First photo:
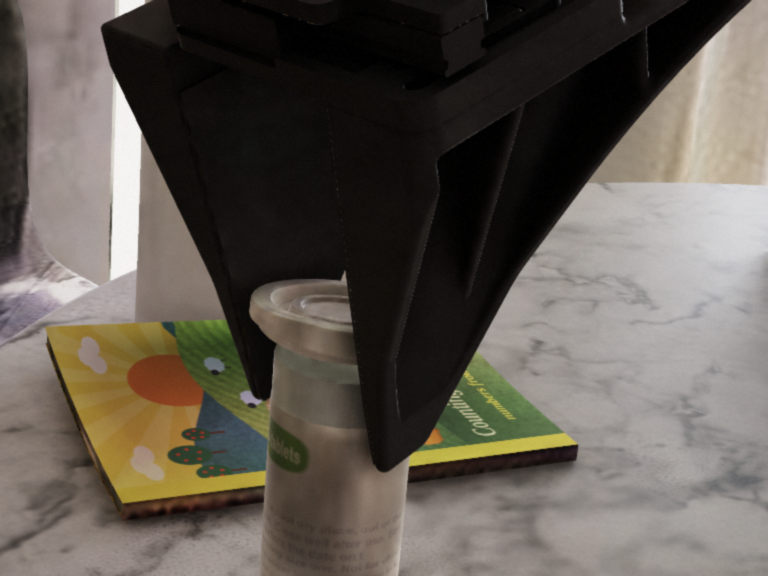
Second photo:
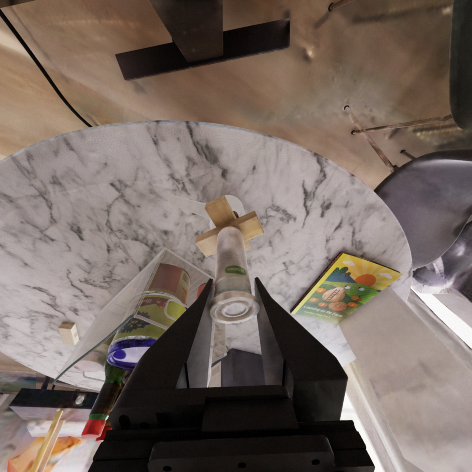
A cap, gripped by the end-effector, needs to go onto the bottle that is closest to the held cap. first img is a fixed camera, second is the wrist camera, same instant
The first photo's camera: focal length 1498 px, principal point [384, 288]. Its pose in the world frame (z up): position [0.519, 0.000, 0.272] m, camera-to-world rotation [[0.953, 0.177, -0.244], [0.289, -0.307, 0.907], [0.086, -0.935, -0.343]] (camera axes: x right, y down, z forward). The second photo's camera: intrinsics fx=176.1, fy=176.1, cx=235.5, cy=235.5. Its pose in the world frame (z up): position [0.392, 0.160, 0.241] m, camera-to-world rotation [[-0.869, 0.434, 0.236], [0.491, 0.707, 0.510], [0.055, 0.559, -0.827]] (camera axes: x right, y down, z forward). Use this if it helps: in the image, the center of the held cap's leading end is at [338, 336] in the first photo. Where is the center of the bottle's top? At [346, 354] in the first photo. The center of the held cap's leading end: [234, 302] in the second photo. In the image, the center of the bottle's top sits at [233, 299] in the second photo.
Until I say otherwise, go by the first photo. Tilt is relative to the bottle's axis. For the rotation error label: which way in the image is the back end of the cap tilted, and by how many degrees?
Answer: Right, 3°

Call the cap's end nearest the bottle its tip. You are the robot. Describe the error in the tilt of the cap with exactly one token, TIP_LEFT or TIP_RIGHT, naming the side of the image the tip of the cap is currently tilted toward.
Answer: TIP_LEFT

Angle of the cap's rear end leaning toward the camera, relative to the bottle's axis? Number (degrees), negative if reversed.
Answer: -1

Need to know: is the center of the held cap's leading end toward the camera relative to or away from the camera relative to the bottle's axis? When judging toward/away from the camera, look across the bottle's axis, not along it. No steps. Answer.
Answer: toward

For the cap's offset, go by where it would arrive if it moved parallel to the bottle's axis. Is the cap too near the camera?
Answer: Yes

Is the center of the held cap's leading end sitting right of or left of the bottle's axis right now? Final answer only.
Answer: left
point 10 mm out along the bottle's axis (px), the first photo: [350, 306]
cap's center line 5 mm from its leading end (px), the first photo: [341, 311]
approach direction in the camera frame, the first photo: [-0.09, 0.94, 0.34]
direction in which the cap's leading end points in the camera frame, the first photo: [-0.14, 0.93, 0.33]
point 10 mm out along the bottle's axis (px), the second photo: [233, 312]
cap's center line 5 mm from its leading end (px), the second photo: [234, 309]
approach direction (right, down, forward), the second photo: [-0.05, -0.56, 0.83]
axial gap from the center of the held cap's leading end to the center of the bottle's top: 4.1 mm
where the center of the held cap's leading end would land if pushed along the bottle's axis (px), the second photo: [234, 297]
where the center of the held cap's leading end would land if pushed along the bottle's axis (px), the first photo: [336, 355]

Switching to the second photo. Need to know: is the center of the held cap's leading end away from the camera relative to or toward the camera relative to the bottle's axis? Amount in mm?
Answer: toward, 2.1 mm

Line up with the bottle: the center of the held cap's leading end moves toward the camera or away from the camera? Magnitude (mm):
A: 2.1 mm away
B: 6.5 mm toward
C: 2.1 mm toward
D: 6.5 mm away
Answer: A
